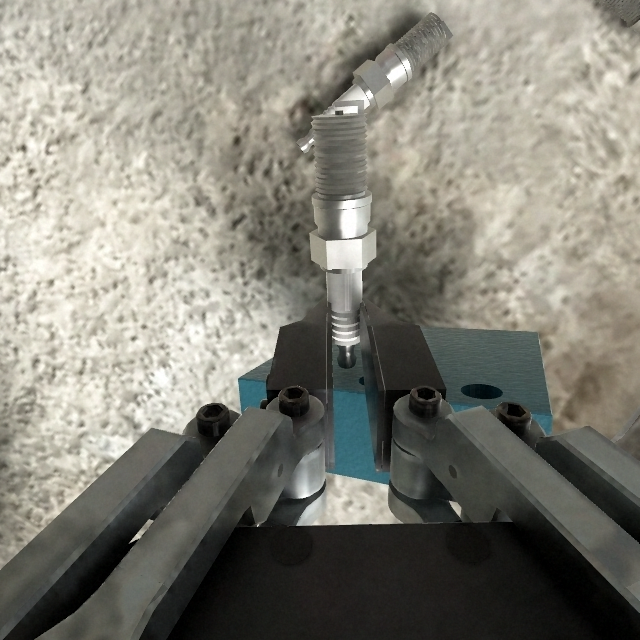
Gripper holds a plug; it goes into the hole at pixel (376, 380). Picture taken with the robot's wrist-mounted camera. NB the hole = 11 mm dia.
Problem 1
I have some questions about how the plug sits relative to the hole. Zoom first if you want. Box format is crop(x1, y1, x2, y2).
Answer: crop(260, 250, 460, 450)
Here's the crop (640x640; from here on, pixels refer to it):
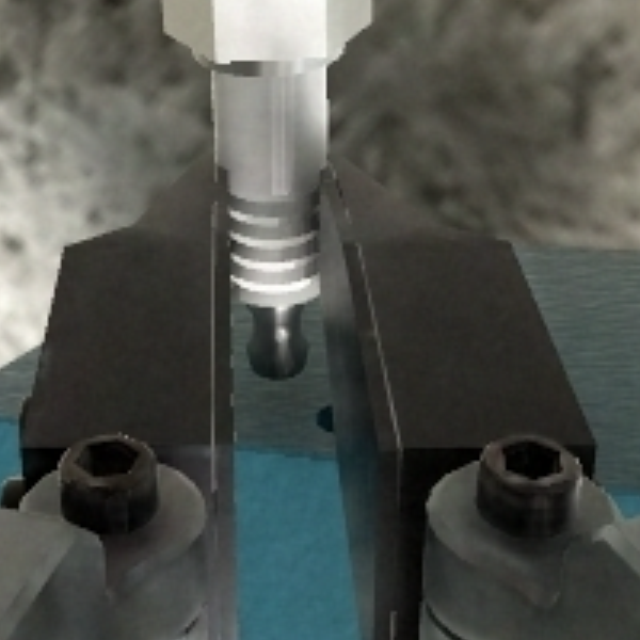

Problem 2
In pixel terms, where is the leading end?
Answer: (277, 364)

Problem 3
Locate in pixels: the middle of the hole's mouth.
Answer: (372, 417)

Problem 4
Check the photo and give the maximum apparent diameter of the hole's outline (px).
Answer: 116 px

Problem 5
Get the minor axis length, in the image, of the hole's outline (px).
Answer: 42 px

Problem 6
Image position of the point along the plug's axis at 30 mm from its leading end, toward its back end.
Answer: (269, 89)

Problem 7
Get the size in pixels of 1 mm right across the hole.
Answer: 10.5

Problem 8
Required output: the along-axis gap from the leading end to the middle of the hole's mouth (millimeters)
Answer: 3.2 mm

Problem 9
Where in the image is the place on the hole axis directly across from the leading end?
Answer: (371, 386)

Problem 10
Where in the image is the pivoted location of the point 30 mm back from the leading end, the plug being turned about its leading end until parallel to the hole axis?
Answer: (265, 68)

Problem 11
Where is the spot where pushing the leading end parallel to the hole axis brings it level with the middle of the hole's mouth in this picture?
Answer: (279, 393)

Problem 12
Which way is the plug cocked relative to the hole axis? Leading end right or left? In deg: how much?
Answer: Left, 1°

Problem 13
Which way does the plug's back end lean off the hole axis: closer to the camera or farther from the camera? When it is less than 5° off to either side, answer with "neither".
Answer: Closer

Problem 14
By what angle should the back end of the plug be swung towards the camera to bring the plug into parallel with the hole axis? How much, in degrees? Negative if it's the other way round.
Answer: -15

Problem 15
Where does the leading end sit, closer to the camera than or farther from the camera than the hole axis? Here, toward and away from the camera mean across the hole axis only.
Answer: Farther

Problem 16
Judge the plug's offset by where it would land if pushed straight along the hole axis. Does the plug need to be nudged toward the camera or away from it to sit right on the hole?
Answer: Toward it
